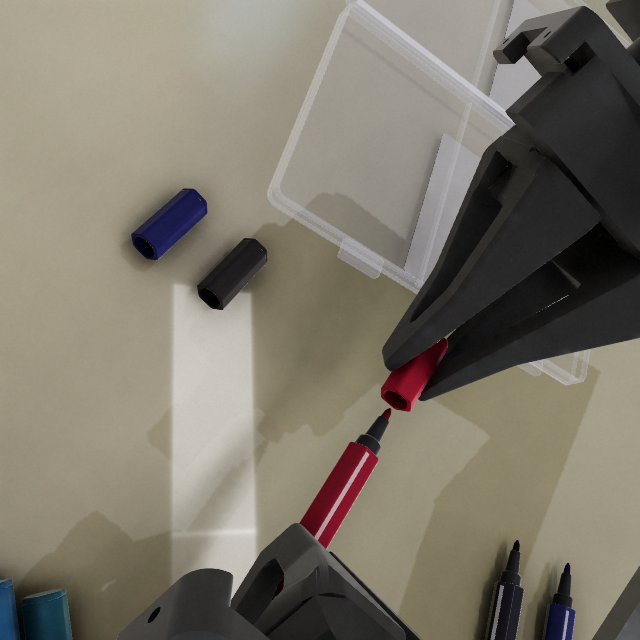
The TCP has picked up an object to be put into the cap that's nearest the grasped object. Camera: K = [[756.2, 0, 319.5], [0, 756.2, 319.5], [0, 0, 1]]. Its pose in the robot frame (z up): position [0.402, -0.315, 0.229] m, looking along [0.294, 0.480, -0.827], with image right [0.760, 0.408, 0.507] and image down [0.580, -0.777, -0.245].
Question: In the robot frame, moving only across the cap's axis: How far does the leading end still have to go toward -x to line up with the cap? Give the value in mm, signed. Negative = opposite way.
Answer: 0.7
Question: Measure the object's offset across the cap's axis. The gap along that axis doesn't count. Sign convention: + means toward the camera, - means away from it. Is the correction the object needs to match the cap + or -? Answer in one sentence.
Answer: The correction is +.
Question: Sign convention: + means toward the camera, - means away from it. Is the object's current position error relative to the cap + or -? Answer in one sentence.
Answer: The error is -.
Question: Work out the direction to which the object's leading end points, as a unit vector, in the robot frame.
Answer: [0.13, 0.99, 0.00]
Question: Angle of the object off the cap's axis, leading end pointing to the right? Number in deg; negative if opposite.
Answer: -1
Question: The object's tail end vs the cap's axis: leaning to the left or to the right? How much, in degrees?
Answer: right, 1 degree
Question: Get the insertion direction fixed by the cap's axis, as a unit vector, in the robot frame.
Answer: [0.14, 0.99, 0.03]
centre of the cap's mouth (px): (395, 400)
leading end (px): (390, 408)
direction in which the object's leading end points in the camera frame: [0.51, -0.69, 0.51]
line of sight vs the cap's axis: 62 degrees
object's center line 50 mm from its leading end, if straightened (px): (303, 546)
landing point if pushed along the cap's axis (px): (394, 402)
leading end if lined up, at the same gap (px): (391, 405)
